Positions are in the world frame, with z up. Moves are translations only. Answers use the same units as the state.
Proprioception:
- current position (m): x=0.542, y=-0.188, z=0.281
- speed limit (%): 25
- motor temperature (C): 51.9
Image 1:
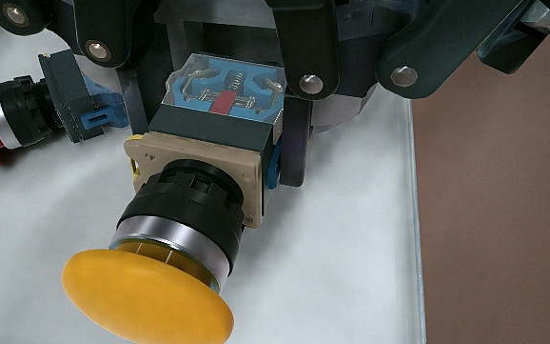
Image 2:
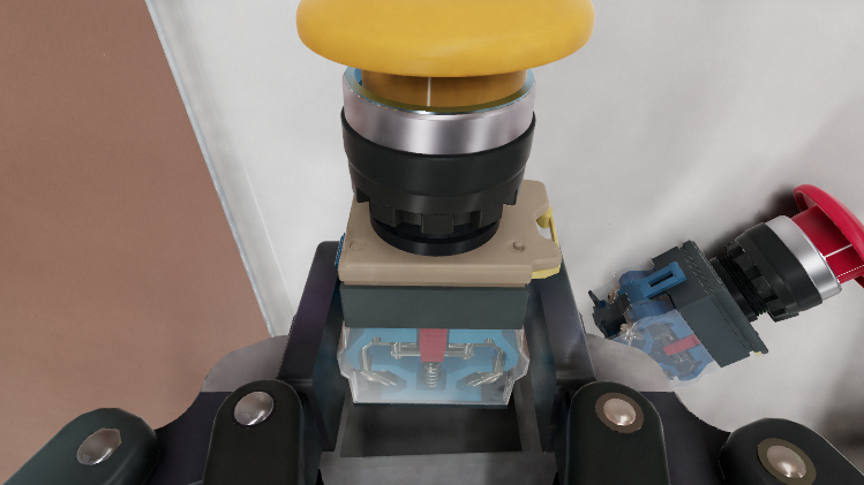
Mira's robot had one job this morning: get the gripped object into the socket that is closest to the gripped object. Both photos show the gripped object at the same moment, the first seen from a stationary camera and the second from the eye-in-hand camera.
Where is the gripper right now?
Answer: x=0.542, y=-0.188, z=0.281
